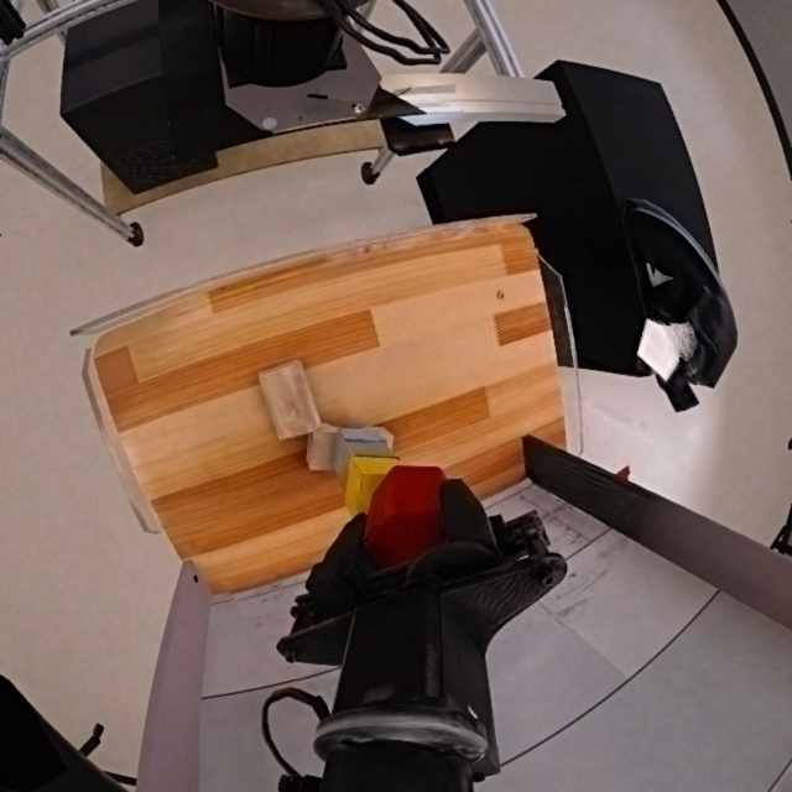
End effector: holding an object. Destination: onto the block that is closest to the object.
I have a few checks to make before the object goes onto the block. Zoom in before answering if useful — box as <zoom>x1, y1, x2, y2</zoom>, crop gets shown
<zoom>330, 400, 520, 590</zoom>
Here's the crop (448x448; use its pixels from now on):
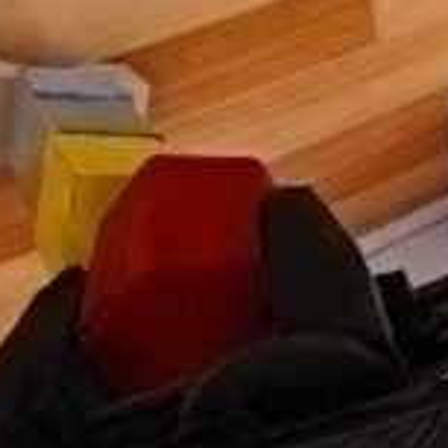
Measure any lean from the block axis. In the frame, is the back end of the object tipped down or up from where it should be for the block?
down
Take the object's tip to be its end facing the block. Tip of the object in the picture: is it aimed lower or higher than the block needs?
higher
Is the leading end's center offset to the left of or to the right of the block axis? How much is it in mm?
11.9 mm right
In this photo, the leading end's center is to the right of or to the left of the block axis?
Right
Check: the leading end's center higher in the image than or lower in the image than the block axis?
Higher
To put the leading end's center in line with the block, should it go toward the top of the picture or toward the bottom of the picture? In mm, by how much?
5.6 mm down
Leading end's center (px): (201, 232)
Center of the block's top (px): (127, 236)
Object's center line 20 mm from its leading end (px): (199, 285)
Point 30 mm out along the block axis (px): (171, 298)
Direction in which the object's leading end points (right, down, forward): [0.05, -0.28, 0.96]
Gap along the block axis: 14.0 mm
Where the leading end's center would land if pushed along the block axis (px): (178, 207)
